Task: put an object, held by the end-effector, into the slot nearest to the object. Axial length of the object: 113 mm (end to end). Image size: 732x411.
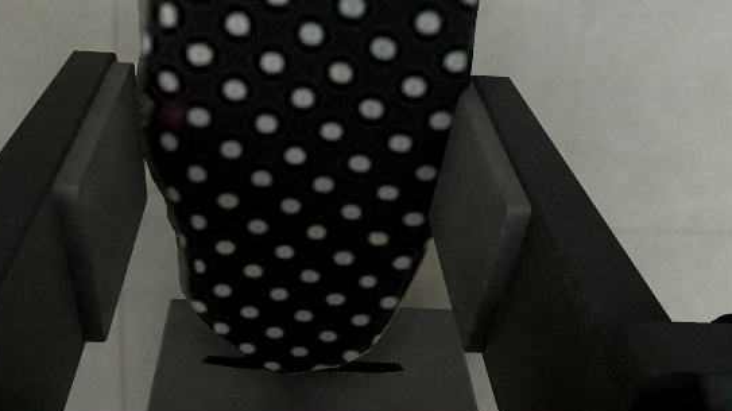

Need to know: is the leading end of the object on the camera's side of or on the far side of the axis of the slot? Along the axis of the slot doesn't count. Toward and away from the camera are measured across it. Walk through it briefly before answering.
Leading end at [291, 372], slot at [303, 364]
Gap along the axis ≈ 0.7 mm
Pushed straight in, it lands at [291, 374]
Its miss has a component of 10.1 px towards the camera
Scale that way ≈ 3.42 px/mm
Offset = 10.1 / 3.42 = 3.0 mm
So: camera's side
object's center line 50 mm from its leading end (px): [301, 194]
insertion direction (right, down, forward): [-0.08, 0.76, 0.64]
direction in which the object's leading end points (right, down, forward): [-0.07, 0.77, 0.64]
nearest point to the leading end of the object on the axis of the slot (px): [304, 362]
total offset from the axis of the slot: 3.9 mm
